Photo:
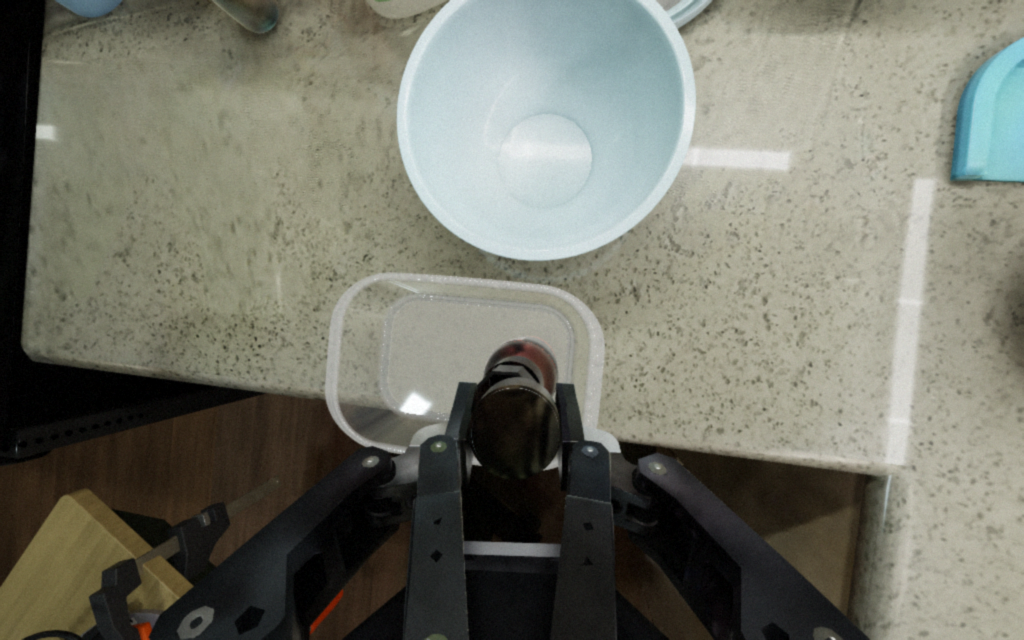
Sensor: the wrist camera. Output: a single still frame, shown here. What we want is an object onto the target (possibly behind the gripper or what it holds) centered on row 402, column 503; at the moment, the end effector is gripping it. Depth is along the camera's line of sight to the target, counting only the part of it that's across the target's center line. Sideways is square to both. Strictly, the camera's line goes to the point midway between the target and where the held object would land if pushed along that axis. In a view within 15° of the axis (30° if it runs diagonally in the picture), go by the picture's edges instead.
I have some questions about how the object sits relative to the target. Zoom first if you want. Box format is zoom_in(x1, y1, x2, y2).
zoom_in(450, 340, 590, 480)
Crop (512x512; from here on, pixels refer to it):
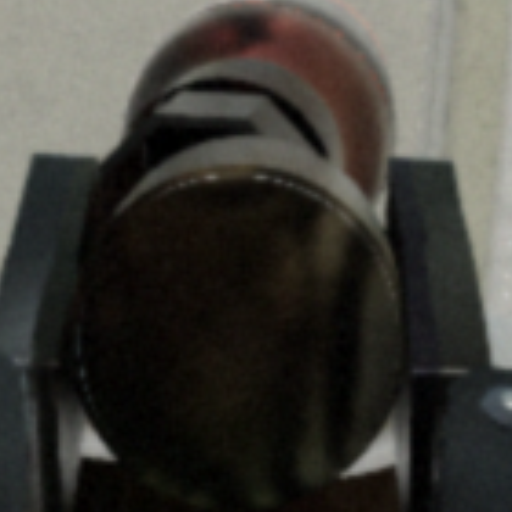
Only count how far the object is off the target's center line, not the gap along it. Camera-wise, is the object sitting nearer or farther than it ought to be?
farther
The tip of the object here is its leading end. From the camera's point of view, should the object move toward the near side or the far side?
Toward the near side.
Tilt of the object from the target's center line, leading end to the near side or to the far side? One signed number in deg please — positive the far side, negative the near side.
4
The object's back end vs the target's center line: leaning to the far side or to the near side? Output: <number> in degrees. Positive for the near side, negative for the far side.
4
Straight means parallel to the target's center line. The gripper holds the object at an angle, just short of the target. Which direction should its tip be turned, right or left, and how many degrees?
Right, 3 degrees
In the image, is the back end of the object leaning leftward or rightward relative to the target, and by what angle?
Rightward, 3°
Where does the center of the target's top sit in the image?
(196, 230)
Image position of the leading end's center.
(246, 285)
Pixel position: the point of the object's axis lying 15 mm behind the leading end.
(242, 316)
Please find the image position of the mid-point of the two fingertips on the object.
(246, 228)
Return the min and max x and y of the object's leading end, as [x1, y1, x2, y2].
[99, 136, 394, 436]
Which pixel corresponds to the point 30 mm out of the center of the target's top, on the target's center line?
(151, 298)
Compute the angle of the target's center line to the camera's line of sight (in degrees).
15°
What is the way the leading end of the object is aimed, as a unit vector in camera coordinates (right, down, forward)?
[0.04, 0.03, 1.00]
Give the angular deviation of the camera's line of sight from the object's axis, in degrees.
12°
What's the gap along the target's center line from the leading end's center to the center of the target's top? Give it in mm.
Can't tell exactly when looking along the axis: probably 0 to 9 mm. A side view would help.
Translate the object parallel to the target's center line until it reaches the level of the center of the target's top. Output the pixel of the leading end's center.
(249, 278)
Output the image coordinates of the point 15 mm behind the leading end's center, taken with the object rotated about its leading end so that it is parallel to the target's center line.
(230, 322)
